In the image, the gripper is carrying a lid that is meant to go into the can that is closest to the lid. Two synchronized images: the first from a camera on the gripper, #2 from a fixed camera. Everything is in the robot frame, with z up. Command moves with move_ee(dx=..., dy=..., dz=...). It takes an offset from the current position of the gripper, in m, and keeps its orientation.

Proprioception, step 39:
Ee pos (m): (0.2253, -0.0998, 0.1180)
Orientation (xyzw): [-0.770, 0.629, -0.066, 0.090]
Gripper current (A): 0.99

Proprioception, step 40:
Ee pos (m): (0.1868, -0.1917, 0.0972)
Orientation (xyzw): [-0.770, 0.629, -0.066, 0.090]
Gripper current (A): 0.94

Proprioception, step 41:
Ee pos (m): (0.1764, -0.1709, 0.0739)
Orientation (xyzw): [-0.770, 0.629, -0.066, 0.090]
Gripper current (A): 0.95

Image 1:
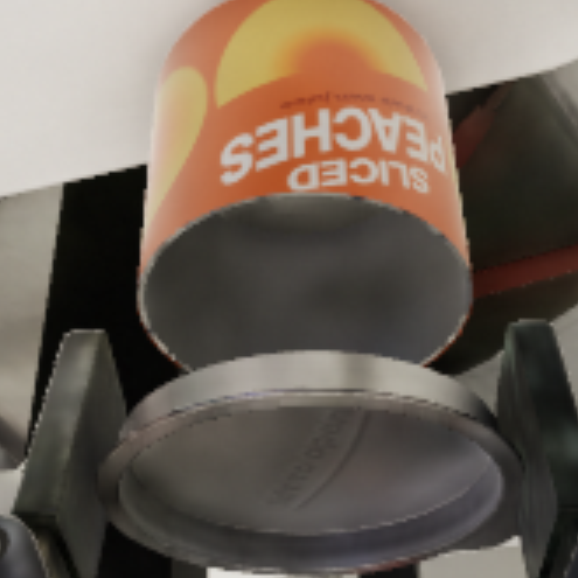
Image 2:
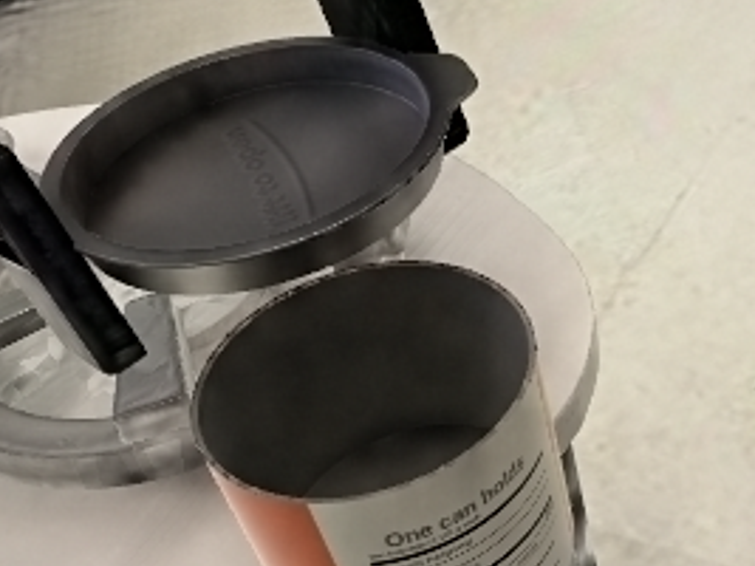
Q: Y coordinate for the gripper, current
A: -0.1709 m
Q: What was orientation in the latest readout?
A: [-0.770, 0.629, -0.066, 0.090]
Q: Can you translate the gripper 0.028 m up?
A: move_ee(dx=0.0000, dy=0.0000, dz=0.0280)
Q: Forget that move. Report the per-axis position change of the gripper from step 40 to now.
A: (-0.0104, 0.0208, -0.0233)
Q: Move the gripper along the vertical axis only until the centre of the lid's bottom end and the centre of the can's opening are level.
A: move_ee(dx=0.0000, dy=0.0000, dz=-0.0381)
